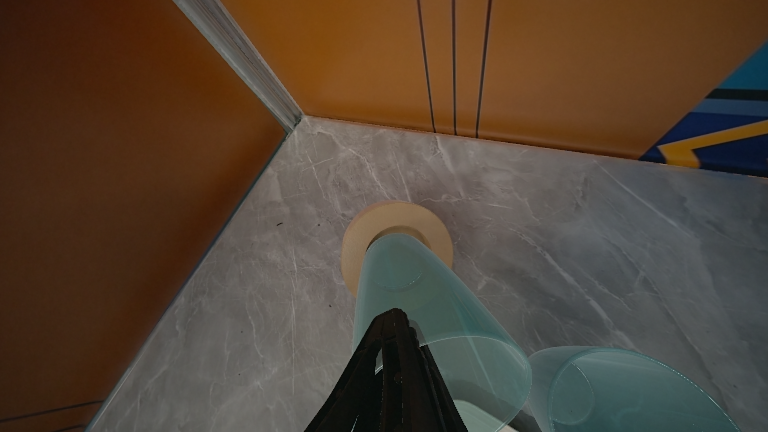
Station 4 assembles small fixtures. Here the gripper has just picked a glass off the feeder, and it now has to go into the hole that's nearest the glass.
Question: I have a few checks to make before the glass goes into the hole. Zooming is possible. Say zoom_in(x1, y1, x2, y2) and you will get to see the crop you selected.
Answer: zoom_in(300, 180, 520, 400)
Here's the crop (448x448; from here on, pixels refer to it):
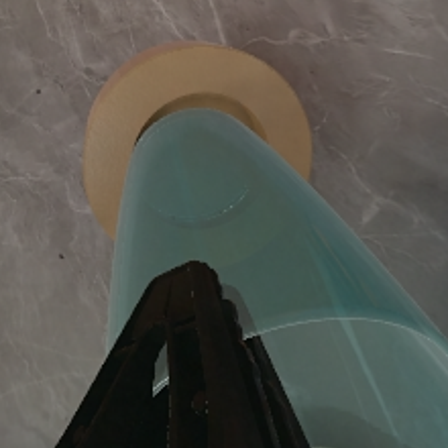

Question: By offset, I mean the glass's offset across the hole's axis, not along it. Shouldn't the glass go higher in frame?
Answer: No

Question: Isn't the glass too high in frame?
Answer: Yes

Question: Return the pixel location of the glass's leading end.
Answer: (193, 165)

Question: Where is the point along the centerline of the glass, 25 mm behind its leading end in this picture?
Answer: (205, 199)

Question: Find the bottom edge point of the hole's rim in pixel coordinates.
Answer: (201, 229)

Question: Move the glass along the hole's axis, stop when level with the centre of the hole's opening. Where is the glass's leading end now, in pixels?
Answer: (189, 159)

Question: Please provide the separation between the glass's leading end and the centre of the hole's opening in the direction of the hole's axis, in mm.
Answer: 8.1 mm

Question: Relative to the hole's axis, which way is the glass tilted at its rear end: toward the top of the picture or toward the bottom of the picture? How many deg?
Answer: down, 12.4 degrees

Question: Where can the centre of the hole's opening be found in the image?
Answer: (202, 162)

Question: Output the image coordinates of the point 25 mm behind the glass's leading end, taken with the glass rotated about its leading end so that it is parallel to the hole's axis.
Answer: (206, 186)

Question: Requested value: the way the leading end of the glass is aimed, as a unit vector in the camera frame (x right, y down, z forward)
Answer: [-0.14, -0.35, 0.93]

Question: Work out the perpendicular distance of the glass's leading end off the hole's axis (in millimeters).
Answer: 6.0 mm
